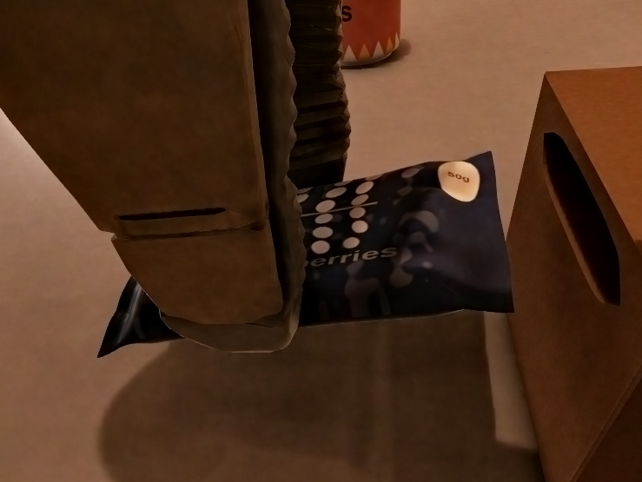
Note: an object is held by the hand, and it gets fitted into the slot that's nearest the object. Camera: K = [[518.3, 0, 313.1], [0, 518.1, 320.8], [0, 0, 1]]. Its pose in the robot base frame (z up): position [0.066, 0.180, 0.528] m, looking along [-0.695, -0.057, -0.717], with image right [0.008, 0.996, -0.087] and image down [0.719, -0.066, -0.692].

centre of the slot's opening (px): (574, 206)

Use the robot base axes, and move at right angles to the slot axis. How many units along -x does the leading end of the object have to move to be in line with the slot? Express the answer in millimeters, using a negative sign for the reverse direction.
-4.1

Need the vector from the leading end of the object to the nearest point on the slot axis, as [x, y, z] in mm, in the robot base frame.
[4.1, -0.4, 5.9]
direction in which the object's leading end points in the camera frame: [0.94, -0.09, -0.33]
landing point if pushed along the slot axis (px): (563, 216)

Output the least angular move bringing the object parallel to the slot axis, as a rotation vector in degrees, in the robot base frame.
[-12, 1, 5]

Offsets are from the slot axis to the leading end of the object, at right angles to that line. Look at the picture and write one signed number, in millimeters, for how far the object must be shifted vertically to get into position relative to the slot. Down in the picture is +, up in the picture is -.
-2.4 mm

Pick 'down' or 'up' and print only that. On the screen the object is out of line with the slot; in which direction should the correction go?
up
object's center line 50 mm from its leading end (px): (321, 244)

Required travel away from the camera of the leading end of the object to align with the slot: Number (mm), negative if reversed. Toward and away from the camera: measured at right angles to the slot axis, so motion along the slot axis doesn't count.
-6.8

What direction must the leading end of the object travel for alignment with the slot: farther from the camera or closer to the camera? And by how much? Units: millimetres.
closer, 6.8 mm
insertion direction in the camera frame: [0.99, 0.00, -0.12]

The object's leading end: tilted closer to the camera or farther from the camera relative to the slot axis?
closer

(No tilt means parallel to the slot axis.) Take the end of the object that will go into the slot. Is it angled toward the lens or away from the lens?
Toward the lens
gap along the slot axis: 15.0 mm
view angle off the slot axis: 70 degrees
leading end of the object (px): (503, 218)

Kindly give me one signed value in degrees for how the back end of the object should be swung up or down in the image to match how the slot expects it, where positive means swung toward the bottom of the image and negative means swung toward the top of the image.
-7°

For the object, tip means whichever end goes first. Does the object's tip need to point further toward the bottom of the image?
Yes
